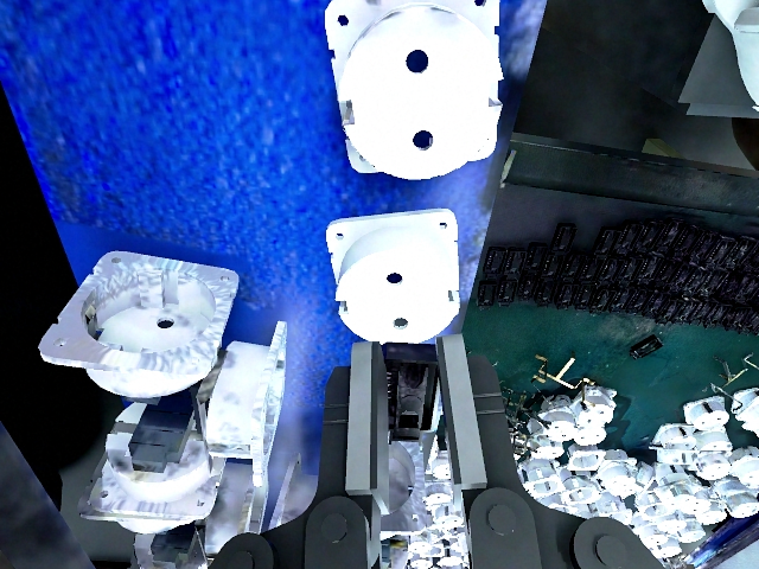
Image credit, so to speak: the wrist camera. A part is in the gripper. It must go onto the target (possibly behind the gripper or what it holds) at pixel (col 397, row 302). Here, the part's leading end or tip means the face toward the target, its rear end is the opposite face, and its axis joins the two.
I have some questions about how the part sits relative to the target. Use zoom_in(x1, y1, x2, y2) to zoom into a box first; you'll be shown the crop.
zoom_in(220, 190, 490, 460)
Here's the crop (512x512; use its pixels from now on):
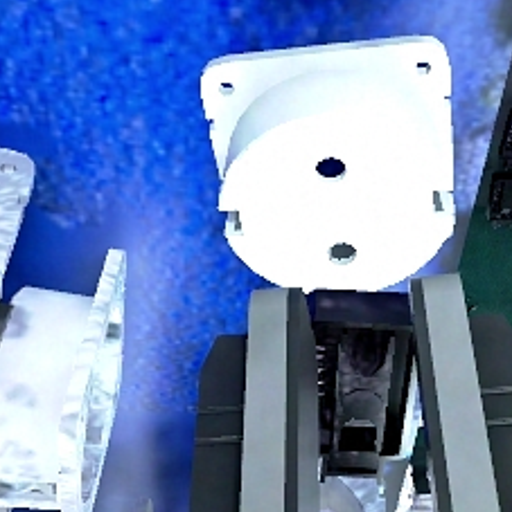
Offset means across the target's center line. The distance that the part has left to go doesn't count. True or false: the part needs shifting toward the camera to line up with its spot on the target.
True
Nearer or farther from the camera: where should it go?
nearer
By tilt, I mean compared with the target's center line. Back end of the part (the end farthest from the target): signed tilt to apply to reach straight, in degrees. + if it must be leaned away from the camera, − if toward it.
5°
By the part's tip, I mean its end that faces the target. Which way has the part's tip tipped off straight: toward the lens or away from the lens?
Away from the lens, by 5°.
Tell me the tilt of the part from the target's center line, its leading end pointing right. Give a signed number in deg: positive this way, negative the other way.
1
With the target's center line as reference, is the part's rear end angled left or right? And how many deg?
Left, 1°
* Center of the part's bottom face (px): (355, 370)
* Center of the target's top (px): (336, 213)
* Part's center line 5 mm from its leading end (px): (355, 393)
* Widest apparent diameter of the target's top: 233 px
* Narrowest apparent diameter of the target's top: 181 px
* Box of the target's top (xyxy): [219, 116, 452, 297]
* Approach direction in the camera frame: [0.01, -0.60, 0.80]
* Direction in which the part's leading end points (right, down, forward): [0.04, -0.54, 0.84]
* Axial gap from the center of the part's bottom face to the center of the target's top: 25.9 mm
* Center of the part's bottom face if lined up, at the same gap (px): (340, 321)
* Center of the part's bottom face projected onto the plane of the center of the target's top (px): (349, 261)
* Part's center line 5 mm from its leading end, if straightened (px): (356, 395)
